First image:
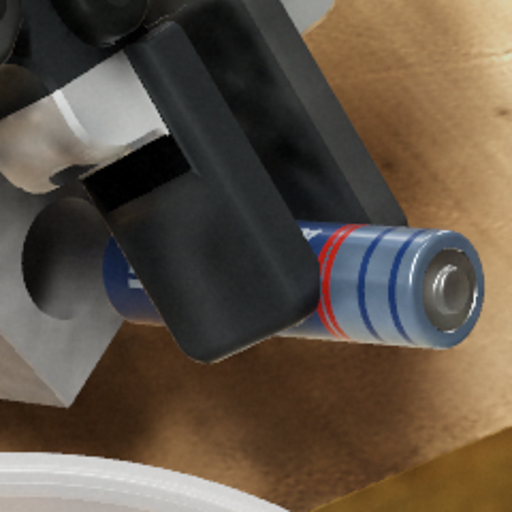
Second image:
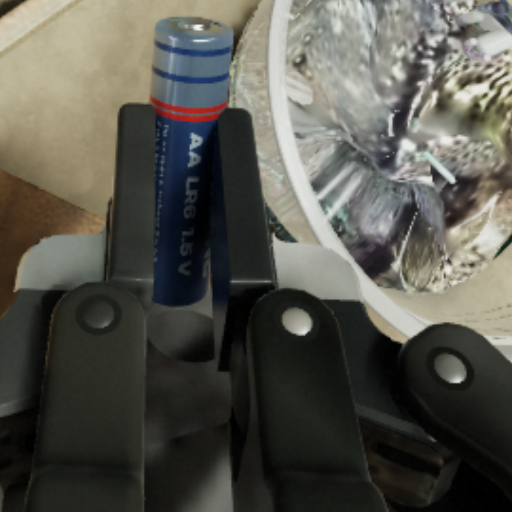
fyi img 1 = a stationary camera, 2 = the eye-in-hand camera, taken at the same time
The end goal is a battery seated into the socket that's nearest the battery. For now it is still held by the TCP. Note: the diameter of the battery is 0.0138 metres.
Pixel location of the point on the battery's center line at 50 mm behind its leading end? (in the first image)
(454, 290)
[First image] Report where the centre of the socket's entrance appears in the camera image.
(67, 258)
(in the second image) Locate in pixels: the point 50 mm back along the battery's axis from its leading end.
(194, 21)
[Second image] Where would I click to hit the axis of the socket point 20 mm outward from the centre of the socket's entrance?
(204, 234)
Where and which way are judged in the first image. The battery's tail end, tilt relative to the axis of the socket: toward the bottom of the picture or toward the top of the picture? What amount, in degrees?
up, 1 degree
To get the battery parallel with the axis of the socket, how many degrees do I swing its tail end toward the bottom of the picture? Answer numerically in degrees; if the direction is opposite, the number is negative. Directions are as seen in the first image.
1
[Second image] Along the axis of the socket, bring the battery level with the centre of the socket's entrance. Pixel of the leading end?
(165, 324)
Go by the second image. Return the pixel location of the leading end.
(171, 286)
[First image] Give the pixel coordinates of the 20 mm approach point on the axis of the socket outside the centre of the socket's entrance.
(180, 270)
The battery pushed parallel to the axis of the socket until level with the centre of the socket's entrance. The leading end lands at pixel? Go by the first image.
(95, 262)
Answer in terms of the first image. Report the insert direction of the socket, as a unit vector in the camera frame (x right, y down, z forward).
[-0.71, -0.08, 0.70]
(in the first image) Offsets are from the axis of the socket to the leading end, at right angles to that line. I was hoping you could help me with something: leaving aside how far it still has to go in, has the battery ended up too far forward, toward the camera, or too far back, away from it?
back
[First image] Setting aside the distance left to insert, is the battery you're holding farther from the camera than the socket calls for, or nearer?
Farther
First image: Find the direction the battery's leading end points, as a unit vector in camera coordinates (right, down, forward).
[-0.75, -0.06, 0.66]
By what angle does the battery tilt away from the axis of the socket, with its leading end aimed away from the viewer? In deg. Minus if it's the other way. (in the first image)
-3
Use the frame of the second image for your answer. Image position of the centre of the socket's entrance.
(187, 334)
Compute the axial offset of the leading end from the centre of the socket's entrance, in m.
0.008 m
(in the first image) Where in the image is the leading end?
(138, 267)
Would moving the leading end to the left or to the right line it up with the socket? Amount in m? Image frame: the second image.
right, 0.004 m
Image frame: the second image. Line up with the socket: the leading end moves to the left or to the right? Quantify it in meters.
right, 0.004 m
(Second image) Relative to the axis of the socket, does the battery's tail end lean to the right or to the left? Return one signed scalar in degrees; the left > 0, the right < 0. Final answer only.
4
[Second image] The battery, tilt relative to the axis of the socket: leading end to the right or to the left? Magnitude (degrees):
right, 4 degrees
